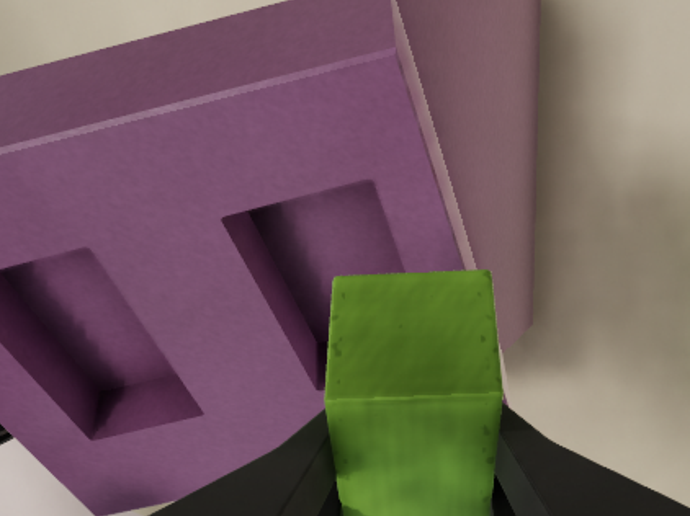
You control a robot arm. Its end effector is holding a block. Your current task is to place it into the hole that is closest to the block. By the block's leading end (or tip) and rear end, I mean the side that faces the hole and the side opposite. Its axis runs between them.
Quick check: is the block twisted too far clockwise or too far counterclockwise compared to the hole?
clockwise
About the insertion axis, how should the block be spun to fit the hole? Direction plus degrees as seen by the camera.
CCW 13.0°
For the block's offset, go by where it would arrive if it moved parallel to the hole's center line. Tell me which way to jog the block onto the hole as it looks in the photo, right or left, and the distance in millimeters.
Left, 15.1 millimeters
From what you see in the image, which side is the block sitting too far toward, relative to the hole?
The right
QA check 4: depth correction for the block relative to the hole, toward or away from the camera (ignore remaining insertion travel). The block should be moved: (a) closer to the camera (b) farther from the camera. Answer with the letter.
b
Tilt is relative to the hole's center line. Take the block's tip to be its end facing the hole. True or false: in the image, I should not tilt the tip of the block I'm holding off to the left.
False
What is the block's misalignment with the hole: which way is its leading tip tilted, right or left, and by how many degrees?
Right, 3.6 degrees
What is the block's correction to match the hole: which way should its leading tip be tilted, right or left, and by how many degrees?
Left, 3.6 degrees
